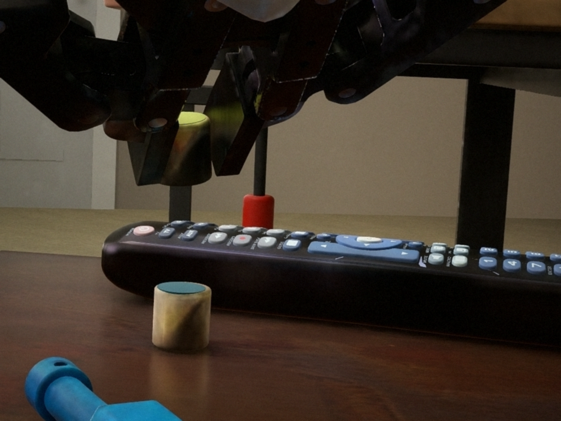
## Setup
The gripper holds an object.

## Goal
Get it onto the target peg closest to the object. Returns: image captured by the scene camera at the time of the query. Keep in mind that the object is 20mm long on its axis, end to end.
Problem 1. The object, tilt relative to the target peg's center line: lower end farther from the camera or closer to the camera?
farther
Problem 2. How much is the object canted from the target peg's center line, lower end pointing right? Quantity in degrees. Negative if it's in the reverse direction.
5
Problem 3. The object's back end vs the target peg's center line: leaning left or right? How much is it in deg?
left, 5 degrees
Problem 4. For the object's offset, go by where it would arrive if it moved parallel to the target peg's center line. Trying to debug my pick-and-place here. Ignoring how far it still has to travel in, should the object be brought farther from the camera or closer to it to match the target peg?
Farther
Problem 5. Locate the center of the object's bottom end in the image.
(182, 178)
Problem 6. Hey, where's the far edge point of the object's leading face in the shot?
(182, 169)
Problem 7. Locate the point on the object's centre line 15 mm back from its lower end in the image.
(180, 131)
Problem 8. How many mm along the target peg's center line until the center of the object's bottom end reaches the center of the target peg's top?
34.9 mm
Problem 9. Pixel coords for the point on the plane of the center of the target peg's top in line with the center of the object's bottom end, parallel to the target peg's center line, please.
(177, 288)
